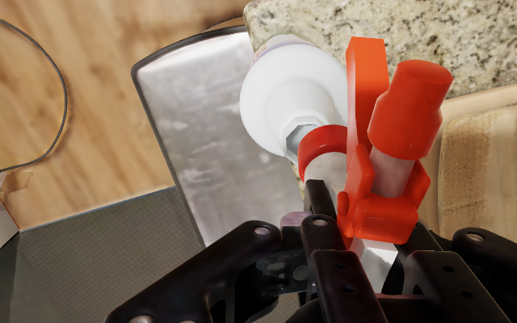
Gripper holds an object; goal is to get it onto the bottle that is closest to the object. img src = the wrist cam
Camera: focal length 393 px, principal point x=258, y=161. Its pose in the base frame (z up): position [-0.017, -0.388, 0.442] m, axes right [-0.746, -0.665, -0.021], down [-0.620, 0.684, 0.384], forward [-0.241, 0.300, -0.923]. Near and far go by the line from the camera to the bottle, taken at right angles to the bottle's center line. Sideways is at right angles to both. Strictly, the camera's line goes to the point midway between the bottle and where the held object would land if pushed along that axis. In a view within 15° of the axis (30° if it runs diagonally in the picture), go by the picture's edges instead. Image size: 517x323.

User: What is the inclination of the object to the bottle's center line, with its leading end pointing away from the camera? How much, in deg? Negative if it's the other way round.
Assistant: -14
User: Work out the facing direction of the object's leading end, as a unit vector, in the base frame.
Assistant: [0.16, -0.20, -0.97]
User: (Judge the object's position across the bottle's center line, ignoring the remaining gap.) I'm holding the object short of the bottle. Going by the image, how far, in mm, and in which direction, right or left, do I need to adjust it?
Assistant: 9.6 mm, left
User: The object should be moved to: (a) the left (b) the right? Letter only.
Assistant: a
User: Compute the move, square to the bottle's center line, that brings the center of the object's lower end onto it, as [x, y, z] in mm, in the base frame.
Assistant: [6.8, 7.3, 0.0]
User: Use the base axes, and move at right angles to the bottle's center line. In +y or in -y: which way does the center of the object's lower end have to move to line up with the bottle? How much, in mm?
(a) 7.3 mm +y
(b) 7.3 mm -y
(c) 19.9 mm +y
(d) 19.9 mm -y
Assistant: a
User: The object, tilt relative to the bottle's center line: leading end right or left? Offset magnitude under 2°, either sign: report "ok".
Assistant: Right
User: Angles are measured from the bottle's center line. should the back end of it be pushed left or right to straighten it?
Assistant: right
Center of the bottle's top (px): x=307, y=144
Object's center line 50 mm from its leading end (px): x=343, y=225
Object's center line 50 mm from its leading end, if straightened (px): x=349, y=199
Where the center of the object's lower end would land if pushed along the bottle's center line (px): x=326, y=143
